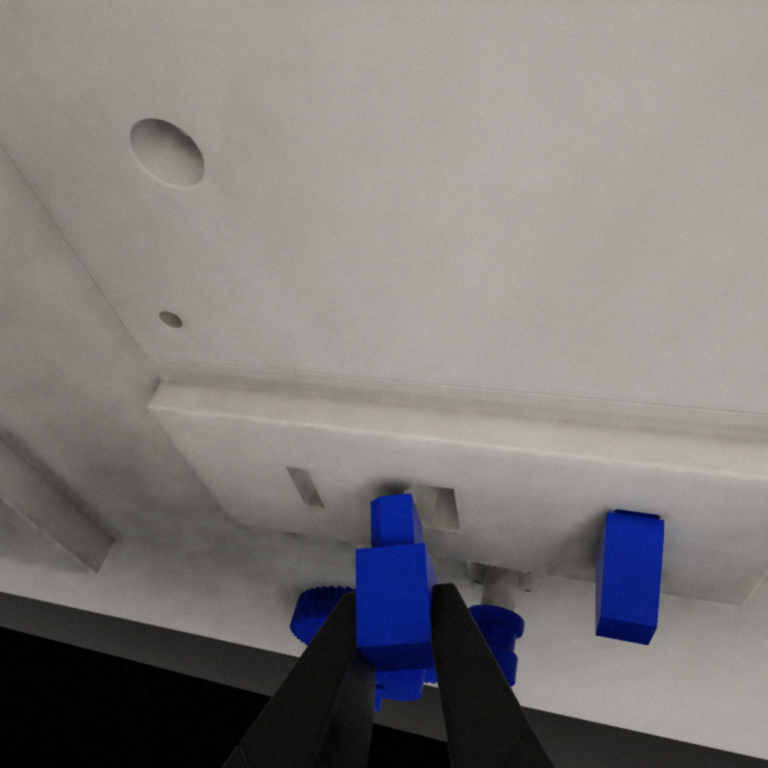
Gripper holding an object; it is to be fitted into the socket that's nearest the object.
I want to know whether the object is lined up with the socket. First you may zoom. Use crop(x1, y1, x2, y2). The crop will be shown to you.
crop(200, 370, 550, 720)
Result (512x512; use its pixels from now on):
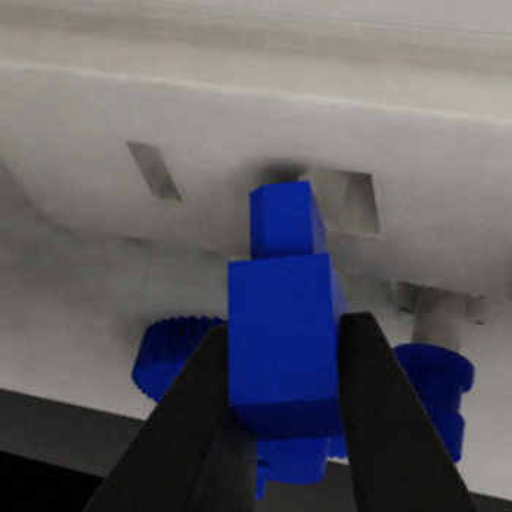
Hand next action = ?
Tilt the object's tail end 16 deg left, pivoting on its leading end. Move the object 0.65 cm right and 0.43 cm away from the camera. Then slide it straight in.
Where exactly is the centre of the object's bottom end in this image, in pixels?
[287, 208]
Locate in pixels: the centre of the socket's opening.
[339, 203]
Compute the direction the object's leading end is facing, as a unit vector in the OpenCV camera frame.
[-0.03, -0.83, 0.56]
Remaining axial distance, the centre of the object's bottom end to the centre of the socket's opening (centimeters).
0.46 cm
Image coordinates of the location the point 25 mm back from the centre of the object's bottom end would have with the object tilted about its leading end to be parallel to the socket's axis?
[239, 401]
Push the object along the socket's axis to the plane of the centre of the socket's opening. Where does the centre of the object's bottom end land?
[295, 178]
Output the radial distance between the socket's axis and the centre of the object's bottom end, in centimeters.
0.78 cm
